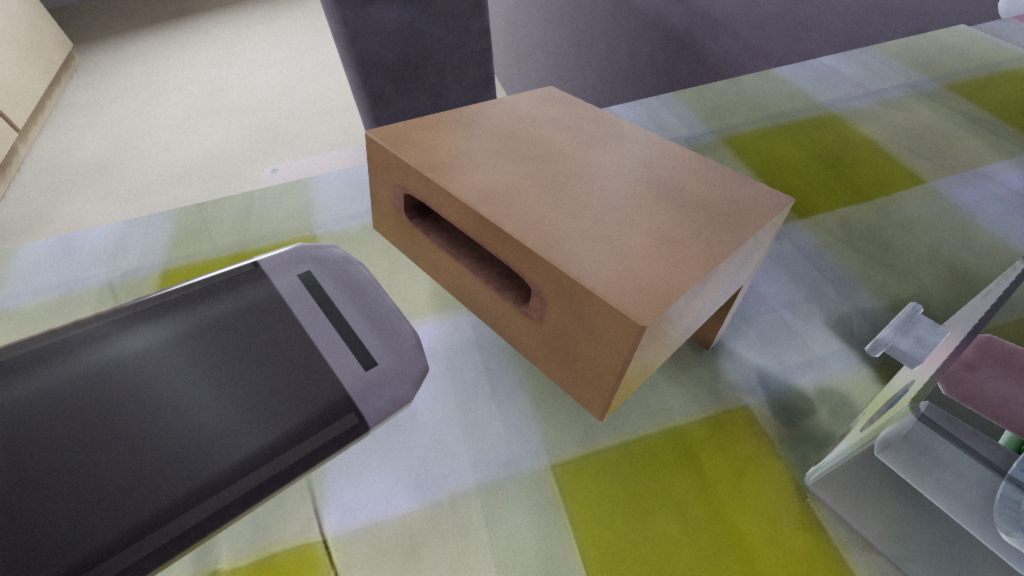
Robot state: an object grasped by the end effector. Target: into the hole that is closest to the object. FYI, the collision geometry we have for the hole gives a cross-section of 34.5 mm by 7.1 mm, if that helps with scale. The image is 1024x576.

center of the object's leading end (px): (388, 303)
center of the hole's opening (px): (460, 247)
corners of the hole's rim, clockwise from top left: (403, 187), (533, 284), (526, 315), (404, 218)
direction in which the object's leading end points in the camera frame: [0.71, -0.40, 0.59]
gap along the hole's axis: 15.3 mm
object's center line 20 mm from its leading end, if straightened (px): (269, 363)
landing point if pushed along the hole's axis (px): (458, 268)
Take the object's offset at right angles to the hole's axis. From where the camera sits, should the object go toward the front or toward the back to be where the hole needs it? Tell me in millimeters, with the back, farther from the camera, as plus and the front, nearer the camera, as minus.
-3.9 mm
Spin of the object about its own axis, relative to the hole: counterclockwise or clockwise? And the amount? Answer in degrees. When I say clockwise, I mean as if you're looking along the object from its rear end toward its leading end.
15° clockwise
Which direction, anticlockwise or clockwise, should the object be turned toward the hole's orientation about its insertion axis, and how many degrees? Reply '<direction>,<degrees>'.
anticlockwise,15
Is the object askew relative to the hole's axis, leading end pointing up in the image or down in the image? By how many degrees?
1° down
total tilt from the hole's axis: 1°
